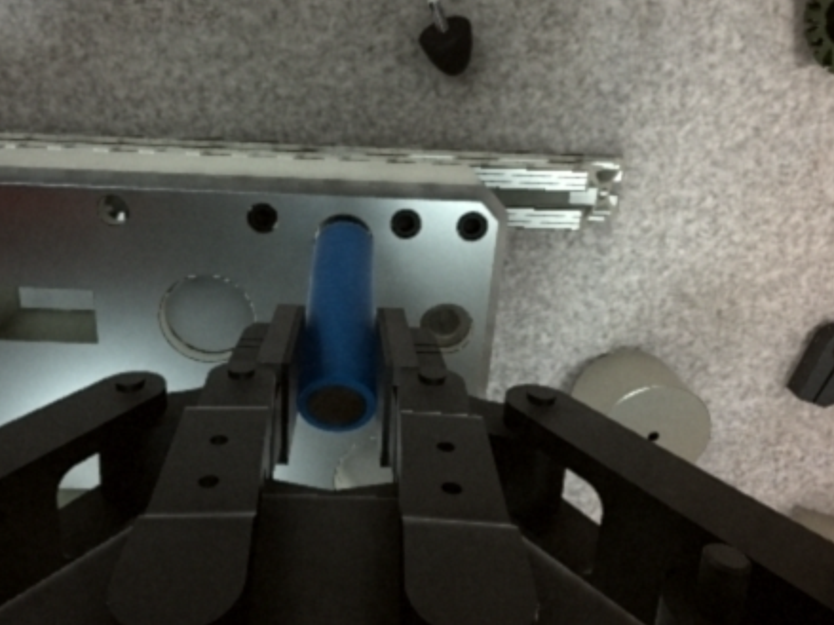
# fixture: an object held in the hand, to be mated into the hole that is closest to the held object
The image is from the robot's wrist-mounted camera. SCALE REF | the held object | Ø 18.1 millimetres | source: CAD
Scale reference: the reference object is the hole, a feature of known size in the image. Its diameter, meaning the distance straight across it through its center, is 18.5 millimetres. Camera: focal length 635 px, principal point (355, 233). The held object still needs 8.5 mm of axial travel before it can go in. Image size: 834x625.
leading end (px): (344, 245)
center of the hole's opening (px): (343, 242)
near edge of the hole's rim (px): (343, 214)
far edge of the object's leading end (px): (343, 269)
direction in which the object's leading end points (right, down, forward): [0.01, -0.55, 0.84]
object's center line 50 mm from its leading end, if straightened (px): (342, 317)
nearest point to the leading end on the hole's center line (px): (343, 251)
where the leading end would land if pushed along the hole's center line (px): (344, 236)
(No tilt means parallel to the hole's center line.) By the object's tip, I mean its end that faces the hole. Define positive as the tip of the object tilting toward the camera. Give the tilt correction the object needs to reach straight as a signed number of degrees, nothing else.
-15
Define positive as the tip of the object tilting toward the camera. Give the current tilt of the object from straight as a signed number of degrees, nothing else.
15
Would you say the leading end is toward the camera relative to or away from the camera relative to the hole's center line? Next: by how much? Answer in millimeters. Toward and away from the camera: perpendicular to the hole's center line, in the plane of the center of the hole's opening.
toward, 2 mm
